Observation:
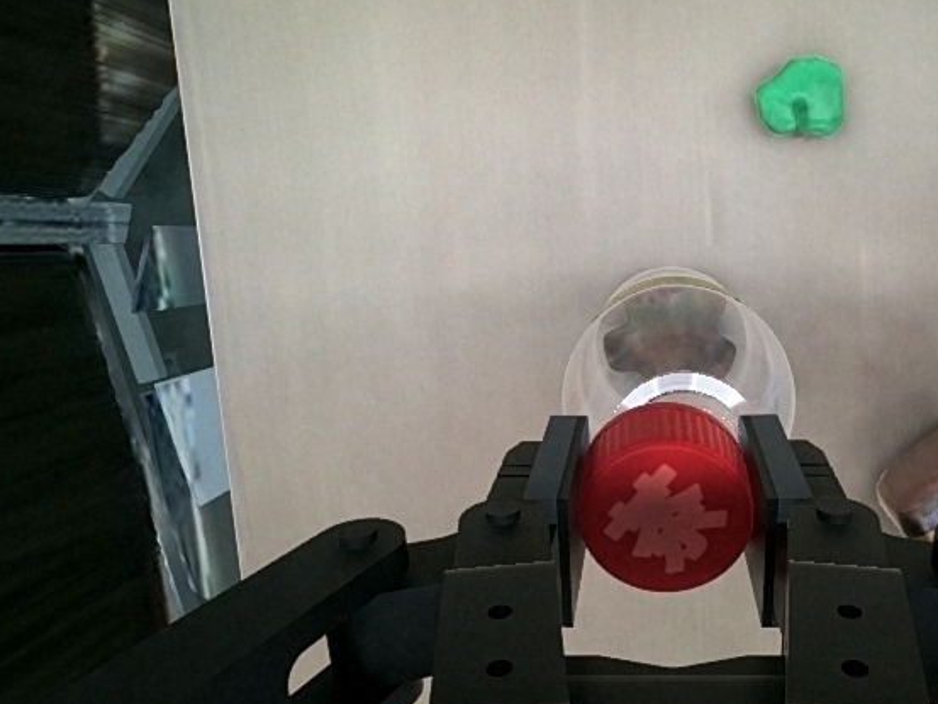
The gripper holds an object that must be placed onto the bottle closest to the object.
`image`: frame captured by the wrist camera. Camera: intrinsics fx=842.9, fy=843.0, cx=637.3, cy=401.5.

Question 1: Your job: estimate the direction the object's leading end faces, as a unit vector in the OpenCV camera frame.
[0.01, -0.37, 0.93]

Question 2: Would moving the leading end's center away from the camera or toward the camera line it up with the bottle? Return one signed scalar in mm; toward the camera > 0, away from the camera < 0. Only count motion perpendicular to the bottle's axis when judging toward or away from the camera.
-0.3

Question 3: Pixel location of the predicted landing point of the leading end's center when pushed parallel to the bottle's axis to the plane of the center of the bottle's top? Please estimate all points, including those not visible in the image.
x=664, y=470

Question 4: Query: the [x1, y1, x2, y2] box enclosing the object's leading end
[582, 401, 746, 547]

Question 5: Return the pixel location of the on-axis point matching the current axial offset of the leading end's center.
x=686, y=477

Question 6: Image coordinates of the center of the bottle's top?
x=686, y=470

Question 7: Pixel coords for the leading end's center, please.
x=664, y=477

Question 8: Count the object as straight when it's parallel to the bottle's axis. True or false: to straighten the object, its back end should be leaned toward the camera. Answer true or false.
true

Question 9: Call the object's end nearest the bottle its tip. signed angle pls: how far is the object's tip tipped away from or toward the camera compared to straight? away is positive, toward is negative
-10.7°

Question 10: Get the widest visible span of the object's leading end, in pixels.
164

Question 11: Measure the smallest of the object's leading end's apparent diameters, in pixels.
146

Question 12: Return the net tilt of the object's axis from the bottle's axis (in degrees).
10.7
